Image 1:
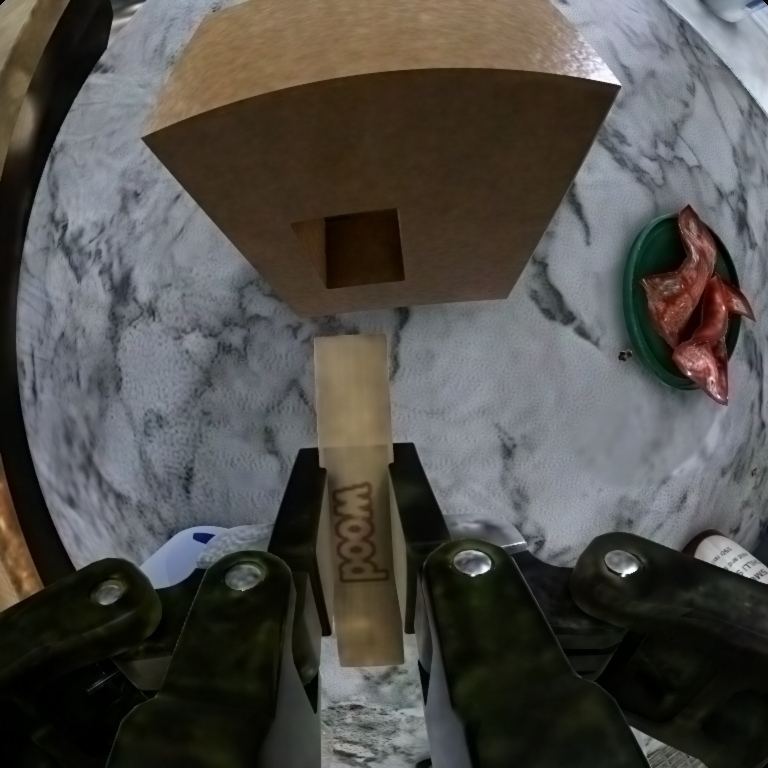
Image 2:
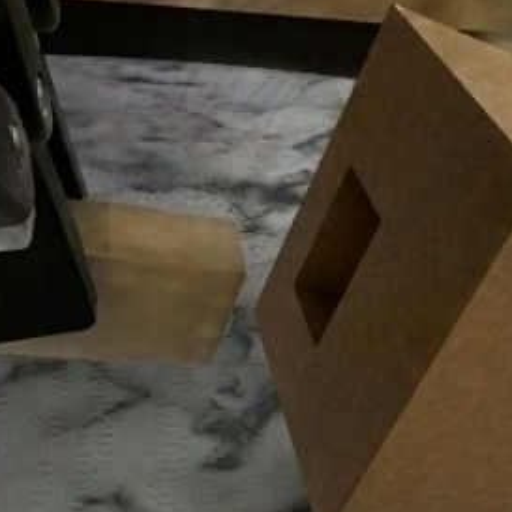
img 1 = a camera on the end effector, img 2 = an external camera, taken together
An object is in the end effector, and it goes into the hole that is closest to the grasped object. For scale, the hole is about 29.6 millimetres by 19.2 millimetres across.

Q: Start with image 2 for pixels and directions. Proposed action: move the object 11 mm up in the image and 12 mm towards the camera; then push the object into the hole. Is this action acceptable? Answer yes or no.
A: No. Swing the object's rear end 3° up in the image and 4° towards the camera, pivoting on its leading end. Twist it 7° counterclockwise, as seen from its rear end. Then make that move, and guide it straight in.
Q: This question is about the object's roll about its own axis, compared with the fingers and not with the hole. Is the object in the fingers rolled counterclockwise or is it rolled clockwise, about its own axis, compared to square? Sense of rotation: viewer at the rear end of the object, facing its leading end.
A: counterclockwise
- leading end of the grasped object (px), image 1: (352, 346)
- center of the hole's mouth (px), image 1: (356, 255)
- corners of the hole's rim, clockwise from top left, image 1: (289, 223), (399, 207), (405, 280), (327, 289)
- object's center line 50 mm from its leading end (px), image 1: (365, 556)
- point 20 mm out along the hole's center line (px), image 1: (361, 347)
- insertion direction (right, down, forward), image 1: [-0.08, -0.98, 0.17]
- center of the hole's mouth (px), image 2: (333, 256)
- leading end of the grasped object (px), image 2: (224, 294)
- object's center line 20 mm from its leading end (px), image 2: (110, 282)
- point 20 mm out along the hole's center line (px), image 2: (229, 235)
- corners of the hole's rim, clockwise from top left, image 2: (350, 163), (381, 220), (316, 348), (292, 285)
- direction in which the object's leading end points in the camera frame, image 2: [0.85, 0.11, 0.52]
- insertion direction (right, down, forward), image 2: [0.81, 0.15, 0.57]
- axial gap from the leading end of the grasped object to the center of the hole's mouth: 15 mm
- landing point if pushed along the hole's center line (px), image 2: (297, 305)
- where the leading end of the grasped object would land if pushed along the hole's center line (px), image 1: (349, 288)
